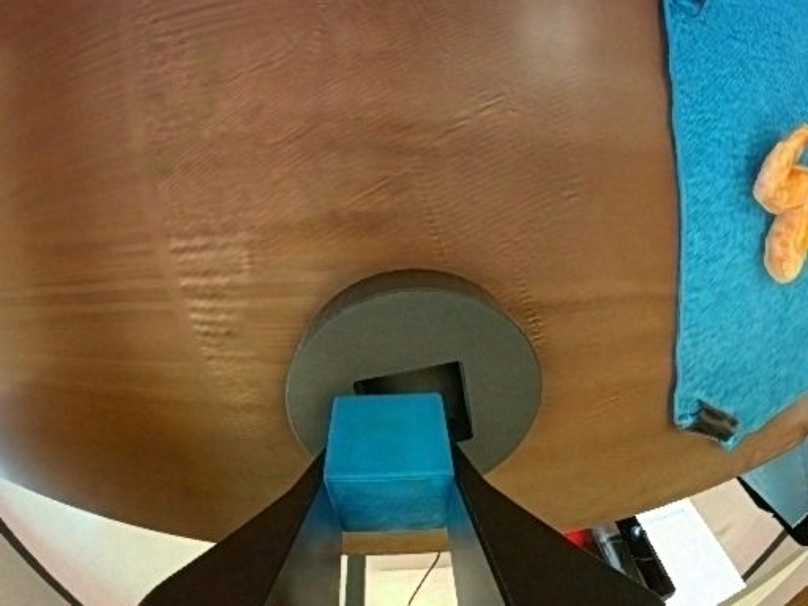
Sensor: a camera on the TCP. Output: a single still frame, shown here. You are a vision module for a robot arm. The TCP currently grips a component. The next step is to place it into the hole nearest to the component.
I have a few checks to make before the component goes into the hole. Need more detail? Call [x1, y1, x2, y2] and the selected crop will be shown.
[180, 260, 520, 600]
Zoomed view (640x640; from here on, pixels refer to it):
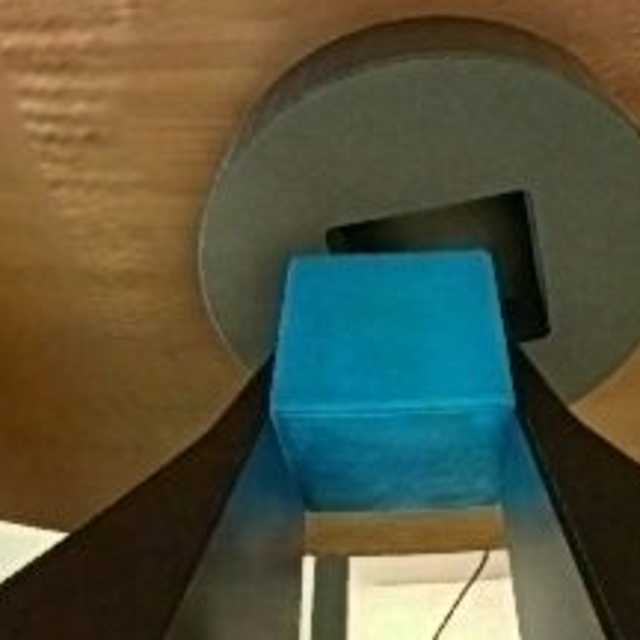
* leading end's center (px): x=394, y=314
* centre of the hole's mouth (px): x=444, y=288
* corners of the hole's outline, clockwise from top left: x=321, y=229, x=530, y=187, x=552, y=336, x=370, y=371
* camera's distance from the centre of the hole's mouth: 12.5 cm
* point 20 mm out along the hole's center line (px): x=454, y=369
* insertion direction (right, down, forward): [-0.05, -0.37, 0.93]
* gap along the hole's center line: 9.0 mm
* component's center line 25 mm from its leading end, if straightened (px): x=397, y=433
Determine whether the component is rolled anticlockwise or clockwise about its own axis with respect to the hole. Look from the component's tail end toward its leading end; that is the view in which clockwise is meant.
clockwise
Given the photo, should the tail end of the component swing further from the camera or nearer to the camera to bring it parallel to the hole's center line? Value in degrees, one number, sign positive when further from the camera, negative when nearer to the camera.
-7
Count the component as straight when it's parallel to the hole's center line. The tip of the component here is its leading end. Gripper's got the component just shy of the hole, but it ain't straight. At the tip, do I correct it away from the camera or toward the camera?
Away
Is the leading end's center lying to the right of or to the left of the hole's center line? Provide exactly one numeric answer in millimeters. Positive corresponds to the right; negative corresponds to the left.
-8.6
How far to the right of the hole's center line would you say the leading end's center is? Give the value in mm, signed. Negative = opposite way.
-8.6
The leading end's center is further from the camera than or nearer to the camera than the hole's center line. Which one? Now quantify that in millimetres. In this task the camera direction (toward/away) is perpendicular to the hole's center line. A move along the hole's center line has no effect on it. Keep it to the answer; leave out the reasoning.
nearer, 2.5 mm
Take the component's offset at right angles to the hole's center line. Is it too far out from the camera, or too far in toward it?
Too far in toward the camera, 2.5 mm.
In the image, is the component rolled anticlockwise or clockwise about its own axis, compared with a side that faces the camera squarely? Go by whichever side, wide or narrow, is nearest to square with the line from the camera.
anticlockwise
